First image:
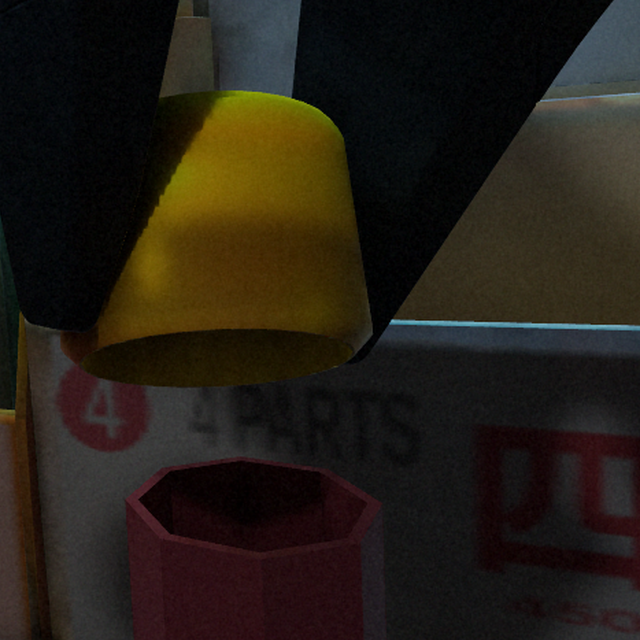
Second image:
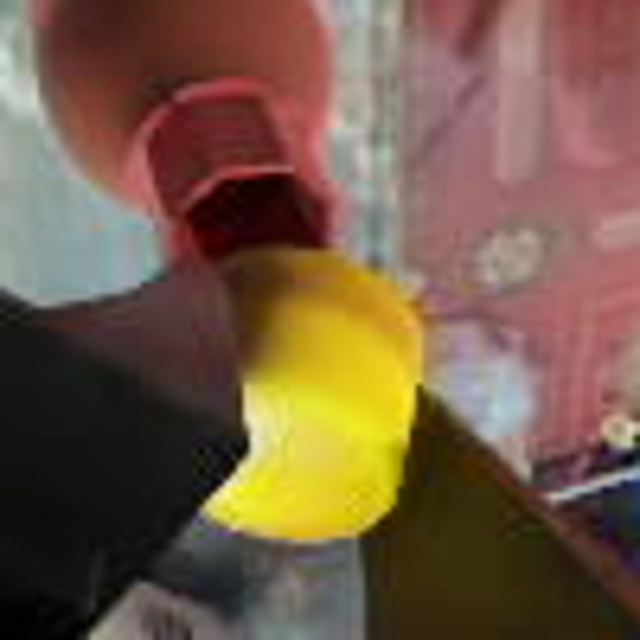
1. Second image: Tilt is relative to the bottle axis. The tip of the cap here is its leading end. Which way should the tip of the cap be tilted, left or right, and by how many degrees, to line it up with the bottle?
Left, 27.5 degrees
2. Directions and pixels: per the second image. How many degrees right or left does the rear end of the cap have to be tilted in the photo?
27.5° right.
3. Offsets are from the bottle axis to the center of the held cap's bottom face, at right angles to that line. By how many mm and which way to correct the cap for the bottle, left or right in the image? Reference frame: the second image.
2.9 mm left
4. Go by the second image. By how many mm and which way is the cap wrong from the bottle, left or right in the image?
2.9 mm right
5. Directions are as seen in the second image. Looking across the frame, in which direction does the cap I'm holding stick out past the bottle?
To the right.
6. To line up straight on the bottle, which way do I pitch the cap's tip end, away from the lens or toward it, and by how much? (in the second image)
Away from the lens, 2.5°
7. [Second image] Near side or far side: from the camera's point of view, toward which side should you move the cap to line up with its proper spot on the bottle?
Near side
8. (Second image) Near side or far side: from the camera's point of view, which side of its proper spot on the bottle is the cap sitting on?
Far side
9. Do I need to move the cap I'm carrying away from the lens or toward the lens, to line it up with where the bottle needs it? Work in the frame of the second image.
I need to move it toward the lens.
